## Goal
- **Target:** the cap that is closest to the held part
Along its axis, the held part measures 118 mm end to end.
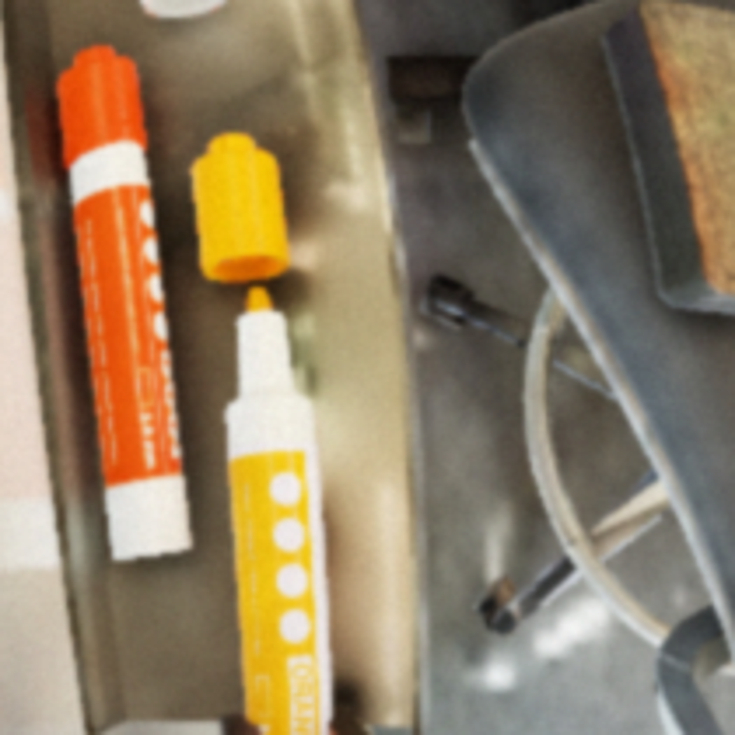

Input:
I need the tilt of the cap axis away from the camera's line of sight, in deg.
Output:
72
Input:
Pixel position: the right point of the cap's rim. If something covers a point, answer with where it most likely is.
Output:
(281, 265)
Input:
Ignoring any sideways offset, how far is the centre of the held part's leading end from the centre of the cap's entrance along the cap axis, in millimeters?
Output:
5.8 mm
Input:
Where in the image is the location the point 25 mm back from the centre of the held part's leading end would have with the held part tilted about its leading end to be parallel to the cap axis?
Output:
(271, 406)
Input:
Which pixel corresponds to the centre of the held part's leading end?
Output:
(257, 289)
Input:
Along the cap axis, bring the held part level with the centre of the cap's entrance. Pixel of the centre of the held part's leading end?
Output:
(254, 263)
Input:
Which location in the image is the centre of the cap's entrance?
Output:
(246, 268)
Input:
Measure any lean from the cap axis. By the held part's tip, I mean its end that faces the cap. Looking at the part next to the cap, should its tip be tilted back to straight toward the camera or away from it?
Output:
Its tip should be tilted back toward the camera.
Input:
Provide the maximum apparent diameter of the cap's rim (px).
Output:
68
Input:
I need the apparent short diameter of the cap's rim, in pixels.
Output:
20
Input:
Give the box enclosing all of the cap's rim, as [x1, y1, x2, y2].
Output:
[212, 257, 280, 278]
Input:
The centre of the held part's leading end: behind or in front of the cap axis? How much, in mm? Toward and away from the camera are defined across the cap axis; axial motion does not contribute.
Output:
Hard to tell from this view: somewhere between 6.0 mm in front and 5.0 mm behind. A closer look or another angle would help.
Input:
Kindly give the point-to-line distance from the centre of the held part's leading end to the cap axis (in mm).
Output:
3.6
